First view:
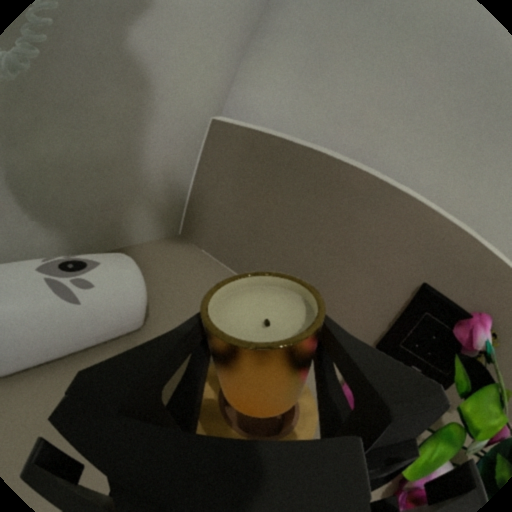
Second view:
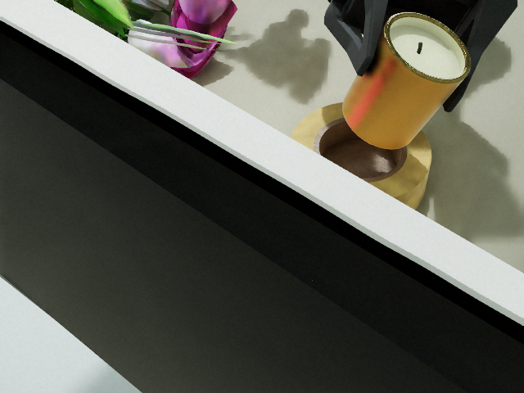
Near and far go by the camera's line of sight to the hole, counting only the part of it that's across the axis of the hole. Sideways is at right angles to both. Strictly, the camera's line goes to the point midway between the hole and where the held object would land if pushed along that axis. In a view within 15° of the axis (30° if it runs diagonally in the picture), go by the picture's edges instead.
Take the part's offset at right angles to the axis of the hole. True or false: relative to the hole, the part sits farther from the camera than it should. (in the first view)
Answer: False

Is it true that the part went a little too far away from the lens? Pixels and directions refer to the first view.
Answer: No

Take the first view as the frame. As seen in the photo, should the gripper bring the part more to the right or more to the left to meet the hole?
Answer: It should bring it more to the right.

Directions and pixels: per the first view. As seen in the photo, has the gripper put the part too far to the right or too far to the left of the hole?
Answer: It has put it too far to the left.

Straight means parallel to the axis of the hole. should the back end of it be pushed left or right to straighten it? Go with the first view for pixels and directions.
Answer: right

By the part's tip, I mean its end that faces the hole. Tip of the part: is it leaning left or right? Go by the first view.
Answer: Right.

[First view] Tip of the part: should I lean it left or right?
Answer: Left.
